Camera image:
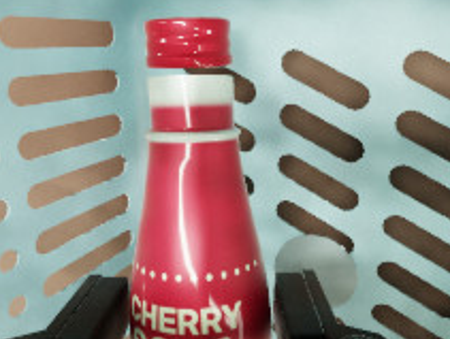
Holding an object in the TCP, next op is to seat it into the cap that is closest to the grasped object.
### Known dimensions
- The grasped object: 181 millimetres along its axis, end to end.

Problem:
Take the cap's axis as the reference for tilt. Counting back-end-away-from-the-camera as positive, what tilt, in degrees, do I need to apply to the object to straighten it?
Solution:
8 degrees
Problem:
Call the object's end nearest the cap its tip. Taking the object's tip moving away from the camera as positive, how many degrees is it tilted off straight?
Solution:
8°
